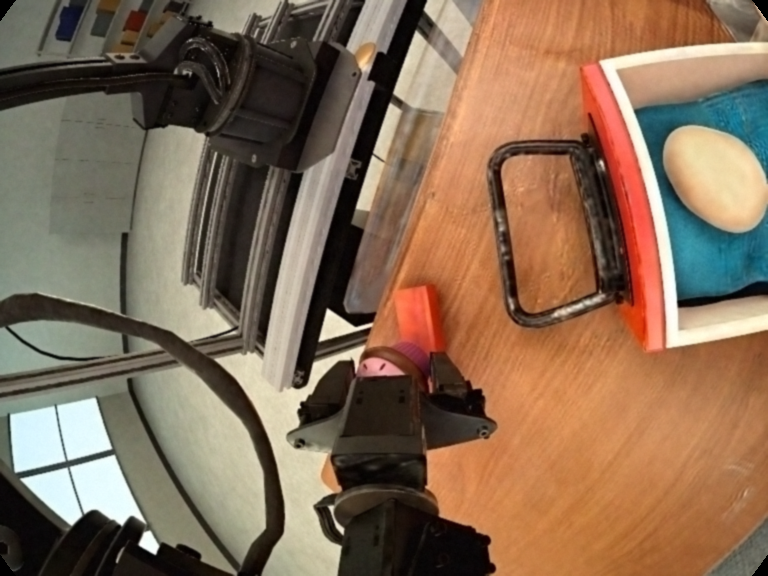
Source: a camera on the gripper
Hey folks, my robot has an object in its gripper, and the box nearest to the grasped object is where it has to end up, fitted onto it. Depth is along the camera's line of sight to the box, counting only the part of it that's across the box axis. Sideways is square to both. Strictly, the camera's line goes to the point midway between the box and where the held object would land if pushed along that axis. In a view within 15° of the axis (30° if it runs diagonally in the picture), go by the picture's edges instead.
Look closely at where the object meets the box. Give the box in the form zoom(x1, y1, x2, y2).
zoom(290, 200, 520, 430)
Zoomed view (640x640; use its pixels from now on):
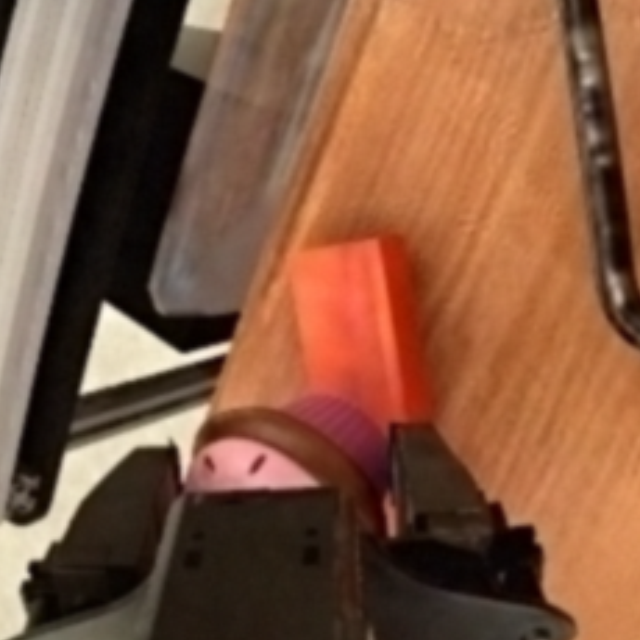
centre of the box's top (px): [359, 422]
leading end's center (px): [340, 443]
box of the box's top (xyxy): [284, 236, 433, 589]
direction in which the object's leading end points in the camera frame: [0.55, -0.41, 0.72]
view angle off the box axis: 32 degrees
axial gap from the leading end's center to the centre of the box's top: 10.7 mm
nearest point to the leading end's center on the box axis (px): [338, 433]
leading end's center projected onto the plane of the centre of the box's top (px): [361, 432]

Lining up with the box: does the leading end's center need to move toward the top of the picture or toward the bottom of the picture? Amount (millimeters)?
up, 2.4 mm

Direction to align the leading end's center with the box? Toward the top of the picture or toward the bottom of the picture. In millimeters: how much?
up, 2.4 mm

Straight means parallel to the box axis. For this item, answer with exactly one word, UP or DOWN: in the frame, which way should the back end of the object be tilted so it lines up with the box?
UP

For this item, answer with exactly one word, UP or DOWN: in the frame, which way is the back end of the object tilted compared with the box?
DOWN

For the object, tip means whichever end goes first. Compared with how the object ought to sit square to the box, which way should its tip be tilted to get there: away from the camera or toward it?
Away from the camera

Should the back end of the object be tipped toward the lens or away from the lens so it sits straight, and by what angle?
Toward the lens, 13°
